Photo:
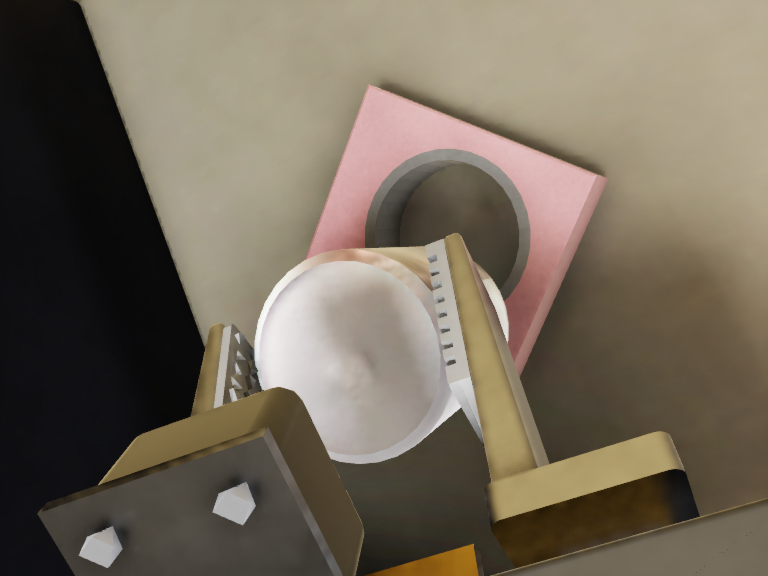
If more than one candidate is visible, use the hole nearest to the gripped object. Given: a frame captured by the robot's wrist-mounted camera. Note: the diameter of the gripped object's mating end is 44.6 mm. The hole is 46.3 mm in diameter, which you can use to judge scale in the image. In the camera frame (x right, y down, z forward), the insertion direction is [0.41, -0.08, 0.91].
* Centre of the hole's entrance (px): [444, 237]
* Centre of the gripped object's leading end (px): [429, 326]
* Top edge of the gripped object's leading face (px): [414, 247]
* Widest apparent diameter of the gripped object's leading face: 162 px
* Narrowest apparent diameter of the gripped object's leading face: 153 px
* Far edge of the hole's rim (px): [375, 252]
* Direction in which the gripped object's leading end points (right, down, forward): [0.34, -0.06, 0.94]
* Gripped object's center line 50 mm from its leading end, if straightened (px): [347, 353]
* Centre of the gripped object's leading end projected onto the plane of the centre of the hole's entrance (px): [458, 317]
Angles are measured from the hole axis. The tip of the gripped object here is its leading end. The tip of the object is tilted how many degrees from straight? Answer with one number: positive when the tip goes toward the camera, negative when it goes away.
-5°
